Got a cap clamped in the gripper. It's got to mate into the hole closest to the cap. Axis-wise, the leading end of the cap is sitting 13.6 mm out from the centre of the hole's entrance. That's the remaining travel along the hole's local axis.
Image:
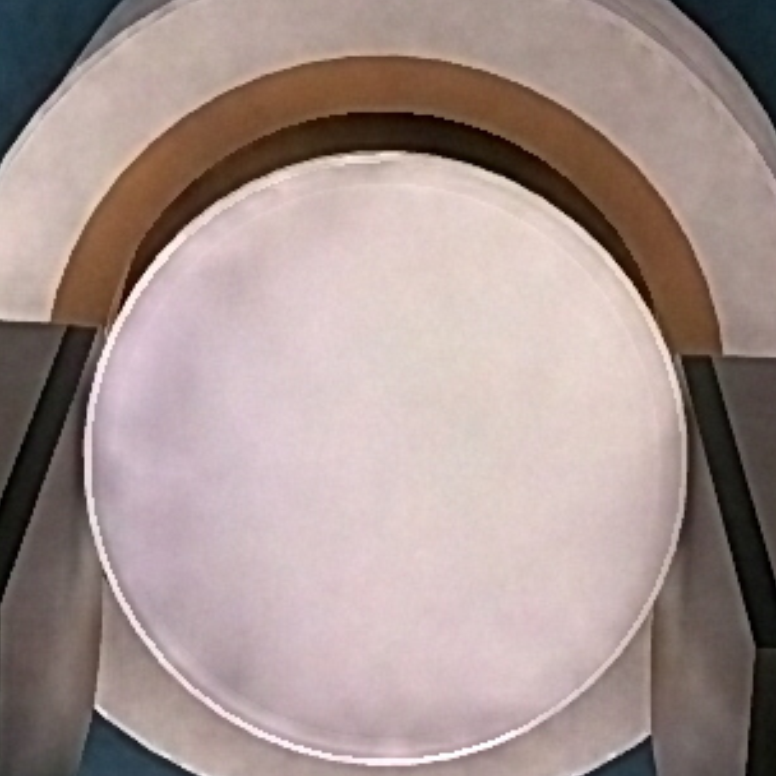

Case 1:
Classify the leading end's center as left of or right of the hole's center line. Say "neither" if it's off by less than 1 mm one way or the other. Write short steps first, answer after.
Leading end at (382, 445), hole at (382, 393)
Gap along the axis ≈ 13.6 mm
Pushed straight in, it lands at (388, 383)
Its miss has a component of 6.0 px right
Scale that way ≈ 17.2 px/mm
Offset = 6.0 / 17.2 = 0.3 mm
=> neither
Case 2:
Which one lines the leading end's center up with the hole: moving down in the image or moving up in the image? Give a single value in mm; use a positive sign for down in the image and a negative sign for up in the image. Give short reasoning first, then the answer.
Leading end at (382, 445), hole at (382, 393)
Gap along the axis ≈ 13.6 mm
Pushed straight in, it lands at (388, 383)
Its miss has a component of 10.4 px up in the image
Scale that way ≈ 16.83 px/mm
Offset = 10.4 / 16.83 = 0.6 mm
=> +0.6
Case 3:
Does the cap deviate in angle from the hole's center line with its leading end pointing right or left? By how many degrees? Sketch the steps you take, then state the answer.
Leading end at (382, 445)
10 mm back along its center line: (383, 451)
If it were straight, that would be at (378, 497)
The difference has a component of 5.3 px right
At about 19.93 px/mm, that's 5.3 / 19.93 = 0.3 mm
Its tail end leans asin(0.3 / 10) = 2° that way, so its leading end points left
=> Left, 2°
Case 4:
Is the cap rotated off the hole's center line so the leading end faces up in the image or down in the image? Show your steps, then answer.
Leading end at (382, 445)
10 mm back along its center line: (383, 451)
If it were straight, that would be at (378, 497)
The difference has a component of 45.1 px up in the image
At about 19.42 px/mm, that's 45.1 / 19.42 = 2.3 mm
Its tail end leans asin(2.3 / 10) = 13° that way, so its leading end points down in the image
=> Down
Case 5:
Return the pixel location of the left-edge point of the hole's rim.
(98, 390)
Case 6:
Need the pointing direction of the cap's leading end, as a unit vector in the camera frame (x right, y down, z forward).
[0.02, 0.12, 0.99]
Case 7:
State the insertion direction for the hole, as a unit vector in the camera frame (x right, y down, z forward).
[0.05, -0.12, 0.99]
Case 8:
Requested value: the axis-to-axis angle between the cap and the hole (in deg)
14°
